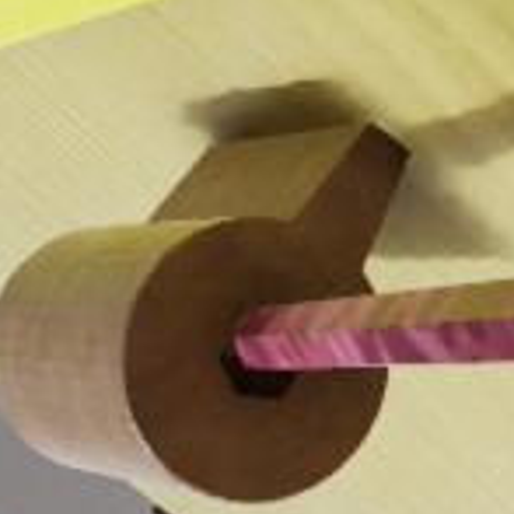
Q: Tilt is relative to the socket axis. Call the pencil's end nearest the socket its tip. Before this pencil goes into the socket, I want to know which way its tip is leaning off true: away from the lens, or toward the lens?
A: Away from the lens
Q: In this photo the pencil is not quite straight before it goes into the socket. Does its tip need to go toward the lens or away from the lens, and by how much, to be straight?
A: Toward the lens, 7°
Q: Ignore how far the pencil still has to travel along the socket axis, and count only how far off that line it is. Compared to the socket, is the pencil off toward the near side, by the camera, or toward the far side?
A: Toward the near side, 1.2 mm.
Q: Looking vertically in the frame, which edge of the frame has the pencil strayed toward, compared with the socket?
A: The top edge
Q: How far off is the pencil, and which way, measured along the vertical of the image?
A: 2.2 mm toward the top
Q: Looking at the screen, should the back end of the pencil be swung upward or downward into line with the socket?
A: downward
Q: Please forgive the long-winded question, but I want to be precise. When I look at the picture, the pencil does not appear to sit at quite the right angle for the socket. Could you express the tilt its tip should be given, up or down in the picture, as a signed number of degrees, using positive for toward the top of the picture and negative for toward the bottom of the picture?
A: +2°
